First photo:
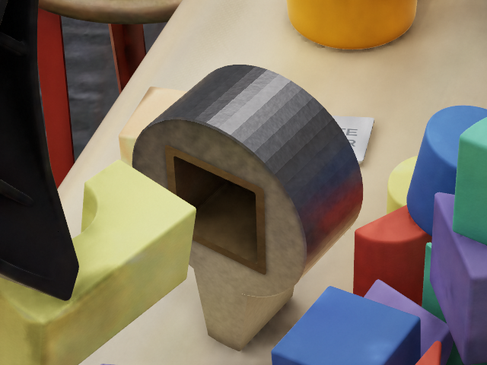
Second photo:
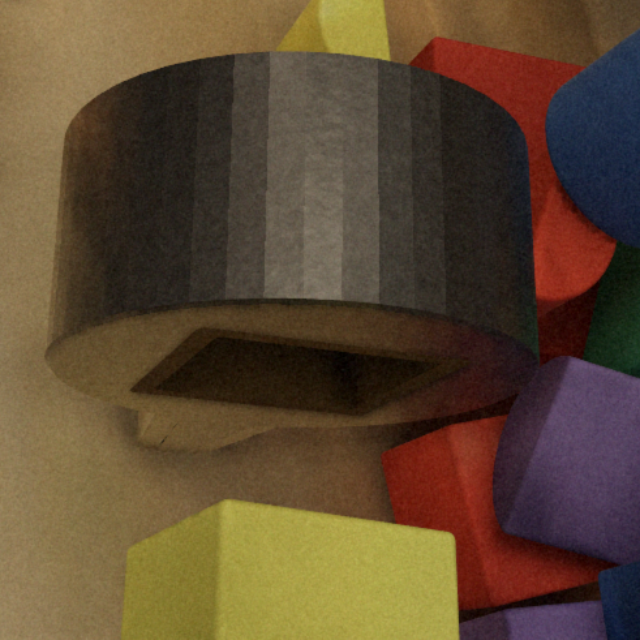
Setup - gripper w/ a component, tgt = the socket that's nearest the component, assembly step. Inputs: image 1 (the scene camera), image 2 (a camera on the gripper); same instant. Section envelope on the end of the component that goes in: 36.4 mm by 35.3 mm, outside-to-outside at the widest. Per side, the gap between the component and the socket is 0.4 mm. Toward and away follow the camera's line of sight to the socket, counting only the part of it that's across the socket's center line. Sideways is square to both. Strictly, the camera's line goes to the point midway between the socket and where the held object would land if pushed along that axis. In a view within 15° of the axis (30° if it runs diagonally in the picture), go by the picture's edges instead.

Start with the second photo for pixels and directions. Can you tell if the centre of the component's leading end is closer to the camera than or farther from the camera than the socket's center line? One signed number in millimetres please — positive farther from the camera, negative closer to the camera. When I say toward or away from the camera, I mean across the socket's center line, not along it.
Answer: -15.5
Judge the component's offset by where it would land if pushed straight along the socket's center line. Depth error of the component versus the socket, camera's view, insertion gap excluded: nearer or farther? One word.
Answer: nearer
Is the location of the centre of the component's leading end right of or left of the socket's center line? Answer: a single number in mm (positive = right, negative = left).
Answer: -0.4
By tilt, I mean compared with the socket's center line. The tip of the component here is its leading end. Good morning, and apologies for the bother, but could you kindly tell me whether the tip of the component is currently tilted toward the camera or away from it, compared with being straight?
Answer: Away
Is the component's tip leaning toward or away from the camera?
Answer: It's leaning away from the camera.
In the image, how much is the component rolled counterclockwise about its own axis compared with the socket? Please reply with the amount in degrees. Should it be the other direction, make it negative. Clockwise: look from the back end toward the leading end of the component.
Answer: -7
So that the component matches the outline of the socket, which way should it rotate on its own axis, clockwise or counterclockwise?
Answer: counterclockwise
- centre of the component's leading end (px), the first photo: [153, 218]
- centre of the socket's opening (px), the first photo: [215, 210]
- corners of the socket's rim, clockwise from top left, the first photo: [173, 155], [255, 192], [257, 264], [178, 226]
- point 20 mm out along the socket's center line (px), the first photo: [182, 241]
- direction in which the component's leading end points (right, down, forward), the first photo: [0.61, -0.46, 0.64]
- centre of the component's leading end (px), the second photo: [285, 538]
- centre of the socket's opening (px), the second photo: [290, 377]
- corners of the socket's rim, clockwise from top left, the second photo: [153, 389], [217, 336], [442, 363], [349, 410]
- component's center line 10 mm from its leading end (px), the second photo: [284, 608]
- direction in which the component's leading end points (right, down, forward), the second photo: [0.02, -0.90, 0.43]
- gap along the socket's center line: 28.1 mm
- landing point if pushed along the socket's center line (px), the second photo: [288, 352]
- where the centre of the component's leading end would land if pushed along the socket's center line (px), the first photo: [201, 175]
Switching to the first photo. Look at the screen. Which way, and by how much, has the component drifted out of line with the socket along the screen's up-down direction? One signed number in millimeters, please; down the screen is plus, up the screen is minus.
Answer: -13.1 mm
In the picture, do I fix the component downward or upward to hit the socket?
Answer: Fix it downward in the picture.
